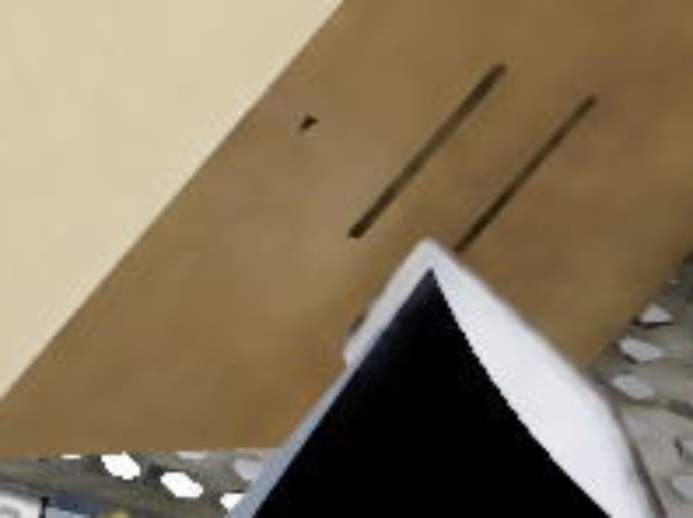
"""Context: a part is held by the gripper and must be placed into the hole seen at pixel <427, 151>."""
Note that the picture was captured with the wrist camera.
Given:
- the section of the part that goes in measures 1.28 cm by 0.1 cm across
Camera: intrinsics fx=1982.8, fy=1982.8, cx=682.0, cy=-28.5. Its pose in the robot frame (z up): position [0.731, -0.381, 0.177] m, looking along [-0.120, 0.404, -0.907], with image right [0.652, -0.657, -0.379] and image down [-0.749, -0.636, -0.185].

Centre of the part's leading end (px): (377, 286)
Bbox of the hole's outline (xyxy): [344, 62, 510, 239]
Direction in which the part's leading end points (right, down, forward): [-0.63, -0.58, 0.52]
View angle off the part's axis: 59°
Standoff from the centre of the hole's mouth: 1 mm
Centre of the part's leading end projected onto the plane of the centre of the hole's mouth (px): (364, 270)
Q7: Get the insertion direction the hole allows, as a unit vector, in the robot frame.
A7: [0.00, 1.00, 0.00]
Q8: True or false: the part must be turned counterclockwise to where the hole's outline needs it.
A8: False
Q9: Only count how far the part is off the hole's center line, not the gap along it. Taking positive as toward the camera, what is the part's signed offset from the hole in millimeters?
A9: -7 mm
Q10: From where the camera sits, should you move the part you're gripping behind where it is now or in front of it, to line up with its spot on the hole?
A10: In front
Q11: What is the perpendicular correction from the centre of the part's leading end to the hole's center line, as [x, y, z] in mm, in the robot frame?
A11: [9.0, 0.0, 4.0]
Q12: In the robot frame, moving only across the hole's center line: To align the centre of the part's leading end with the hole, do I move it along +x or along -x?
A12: +x
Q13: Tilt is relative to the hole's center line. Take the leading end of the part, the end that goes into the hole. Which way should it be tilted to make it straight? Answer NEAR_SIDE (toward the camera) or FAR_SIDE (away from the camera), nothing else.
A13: NEAR_SIDE
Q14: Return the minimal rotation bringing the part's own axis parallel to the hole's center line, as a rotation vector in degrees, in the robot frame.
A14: [7, 0, -2]
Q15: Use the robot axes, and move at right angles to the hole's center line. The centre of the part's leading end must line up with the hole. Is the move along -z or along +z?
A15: +z
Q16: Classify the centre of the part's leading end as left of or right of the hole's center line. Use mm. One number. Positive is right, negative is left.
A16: -7
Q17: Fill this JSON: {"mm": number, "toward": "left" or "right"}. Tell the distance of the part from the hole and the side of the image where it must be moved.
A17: {"mm": 7, "toward": "right"}
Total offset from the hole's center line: 10 mm
